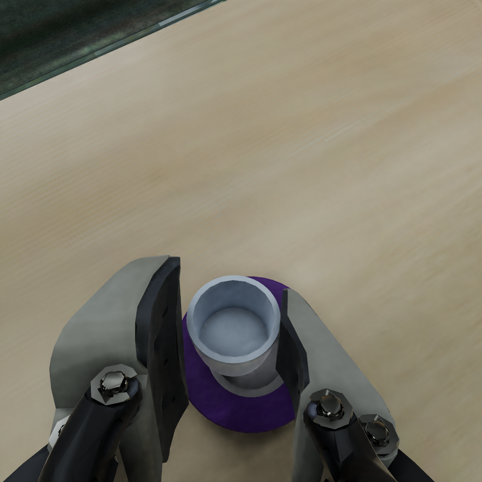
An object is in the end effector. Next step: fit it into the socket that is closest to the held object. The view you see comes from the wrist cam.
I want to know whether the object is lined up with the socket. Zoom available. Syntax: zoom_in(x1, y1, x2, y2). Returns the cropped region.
zoom_in(170, 230, 380, 440)
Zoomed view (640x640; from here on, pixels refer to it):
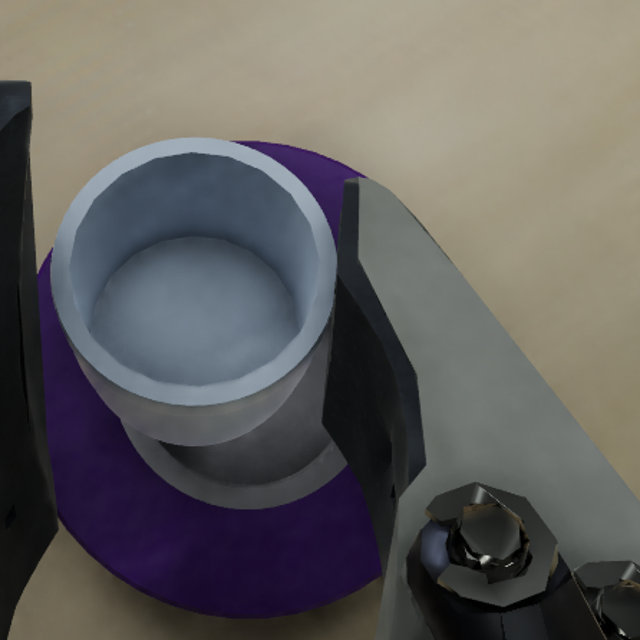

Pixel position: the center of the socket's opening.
(246,364)

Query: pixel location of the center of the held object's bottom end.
(194,341)

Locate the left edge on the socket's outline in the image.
(132,364)

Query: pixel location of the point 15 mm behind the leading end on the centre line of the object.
(194,292)

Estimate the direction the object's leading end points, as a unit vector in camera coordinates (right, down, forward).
[-0.01, 0.55, 0.83]

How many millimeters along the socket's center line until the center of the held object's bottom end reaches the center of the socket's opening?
Unclear when looking along the axis: about 8 to 26 mm. A look from the side would settle it.

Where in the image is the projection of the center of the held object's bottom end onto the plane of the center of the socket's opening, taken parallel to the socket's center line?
(195,351)

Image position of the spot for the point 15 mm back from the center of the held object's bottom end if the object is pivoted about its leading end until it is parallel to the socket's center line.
(194,324)

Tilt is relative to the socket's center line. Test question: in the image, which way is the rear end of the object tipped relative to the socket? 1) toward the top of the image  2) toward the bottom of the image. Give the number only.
1

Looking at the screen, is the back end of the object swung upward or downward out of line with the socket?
upward

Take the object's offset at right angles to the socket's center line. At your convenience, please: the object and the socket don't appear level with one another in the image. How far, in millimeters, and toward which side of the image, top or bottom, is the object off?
Toward the top, 1.6 mm

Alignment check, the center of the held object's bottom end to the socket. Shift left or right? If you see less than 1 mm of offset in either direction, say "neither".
right

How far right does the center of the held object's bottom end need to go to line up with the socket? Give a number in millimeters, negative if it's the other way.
6.5

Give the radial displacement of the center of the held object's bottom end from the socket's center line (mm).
6.6
